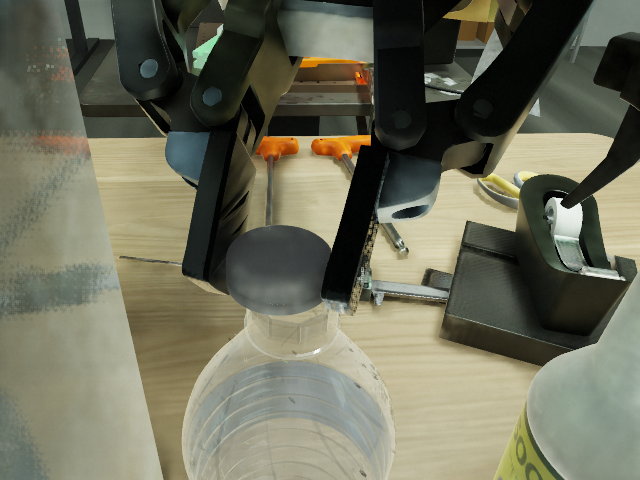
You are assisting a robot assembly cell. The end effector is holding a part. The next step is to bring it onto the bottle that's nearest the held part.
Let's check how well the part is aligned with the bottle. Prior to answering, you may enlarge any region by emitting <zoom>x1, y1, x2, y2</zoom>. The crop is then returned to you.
<zoom>170, 180, 380, 390</zoom>
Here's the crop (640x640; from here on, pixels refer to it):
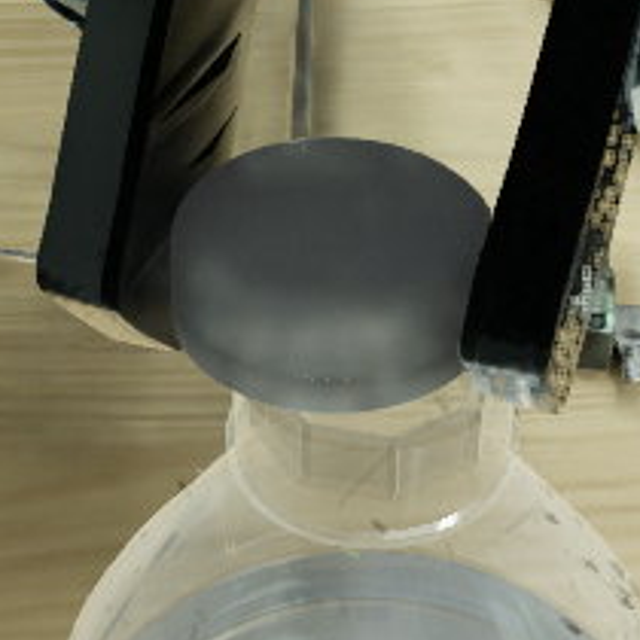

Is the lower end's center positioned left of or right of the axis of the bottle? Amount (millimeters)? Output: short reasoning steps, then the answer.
Lower end at x=334, y=310, bottle at x=375, y=361
Gap along the axis ≈ 5.4 mm
Pushed straight on, it lands at x=334, y=359
Its miss has a component of 40.9 px left
Scale that way ≈ 11.87 px/mm
Offset = 40.9 / 11.87 = 3.4 mm
So: left, 3.4 mm

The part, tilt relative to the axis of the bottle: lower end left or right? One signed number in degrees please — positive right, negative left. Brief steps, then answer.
Lower end at x=334, y=310
10 mm back along its center line: x=336, y=209
If it were straight, that would be at x=335, y=212
The difference has a component of 1.2 px right
At about 12.71 px/mm, that's 1.2 / 12.71 = 0.1 mm
Its top leans asin(0.1 / 10) = 1° that way, so its lower end points left
So: -1

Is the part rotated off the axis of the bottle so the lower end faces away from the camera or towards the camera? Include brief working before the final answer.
If it were straight, the part would be seen about 50° from end-on
It's seen about 52° from end-on
Its top leans 52 - 50 = 2° away from the camera, so its lower end points towards the camera
So: towards

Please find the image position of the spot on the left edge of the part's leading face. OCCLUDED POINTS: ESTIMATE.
x=172, y=306

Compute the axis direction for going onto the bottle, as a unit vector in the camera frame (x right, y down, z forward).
[-0.05, 0.82, 0.57]

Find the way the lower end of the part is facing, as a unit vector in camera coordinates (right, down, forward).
[-0.06, 0.84, 0.55]

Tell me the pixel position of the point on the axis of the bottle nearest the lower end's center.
x=376, y=311
